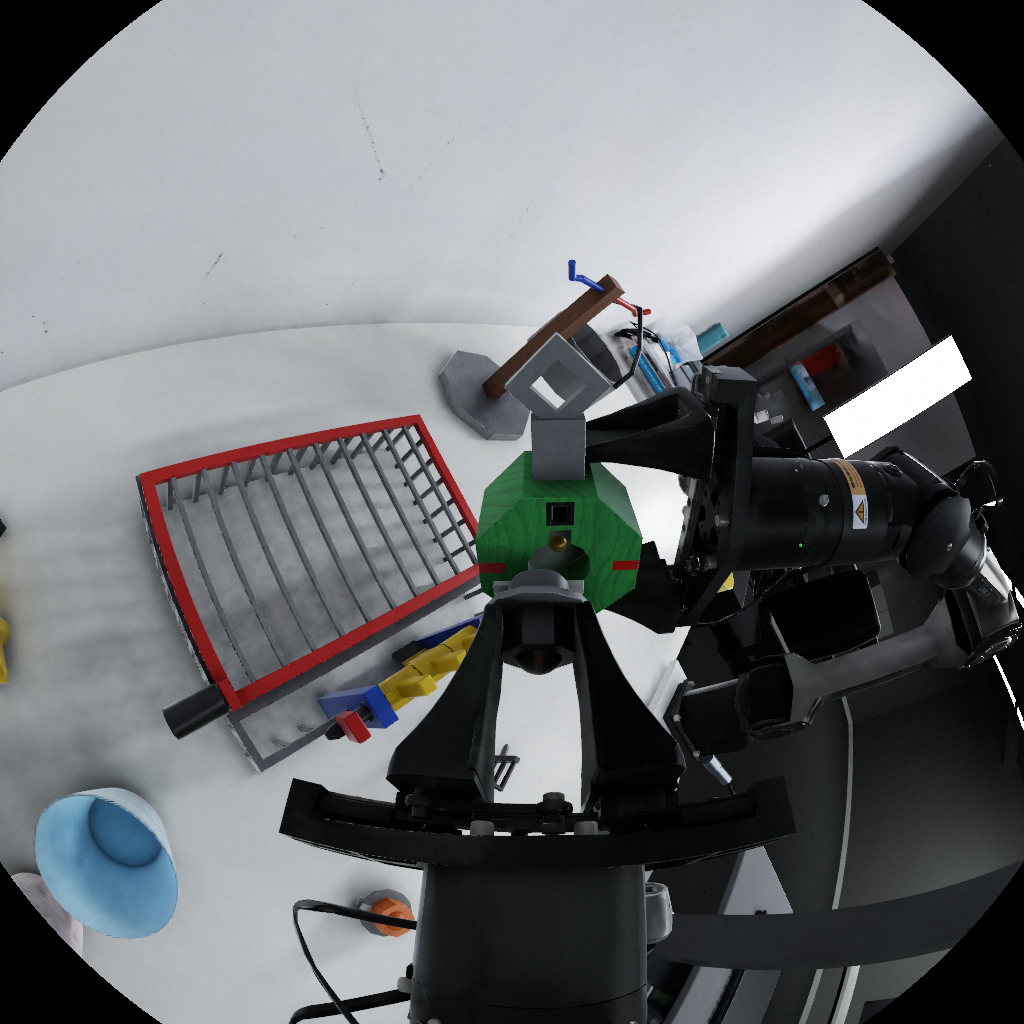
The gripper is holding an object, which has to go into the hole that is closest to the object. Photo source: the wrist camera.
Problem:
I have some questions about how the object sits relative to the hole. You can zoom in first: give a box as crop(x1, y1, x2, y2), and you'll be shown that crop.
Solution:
crop(430, 490, 690, 750)
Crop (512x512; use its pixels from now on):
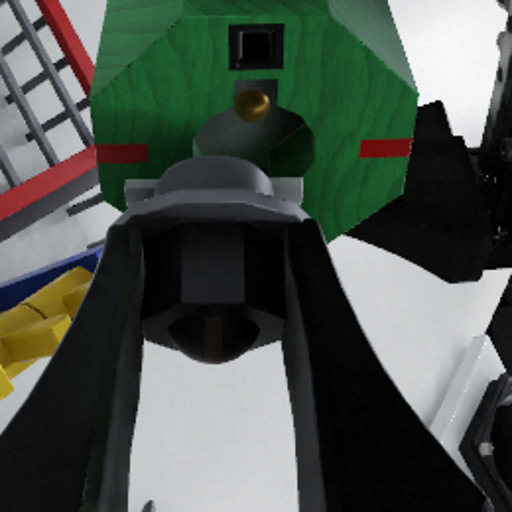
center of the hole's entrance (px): [255, 151]
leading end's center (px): [213, 182]
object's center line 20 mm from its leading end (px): [213, 272]
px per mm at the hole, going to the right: 4.8
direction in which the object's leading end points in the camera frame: [0.03, -0.76, 0.65]
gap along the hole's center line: 7 mm
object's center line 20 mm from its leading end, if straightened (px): [214, 257]
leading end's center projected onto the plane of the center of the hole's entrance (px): [213, 159]
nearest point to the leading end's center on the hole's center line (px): [256, 174]
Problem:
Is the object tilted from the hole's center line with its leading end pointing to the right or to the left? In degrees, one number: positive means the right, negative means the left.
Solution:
1
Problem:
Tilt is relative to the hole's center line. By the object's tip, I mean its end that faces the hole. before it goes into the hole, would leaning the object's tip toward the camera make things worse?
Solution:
yes
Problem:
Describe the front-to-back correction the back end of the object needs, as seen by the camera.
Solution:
Leaning toward the camera
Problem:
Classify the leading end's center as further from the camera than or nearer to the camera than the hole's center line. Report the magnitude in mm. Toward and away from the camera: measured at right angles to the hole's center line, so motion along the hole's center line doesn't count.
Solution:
2 mm further
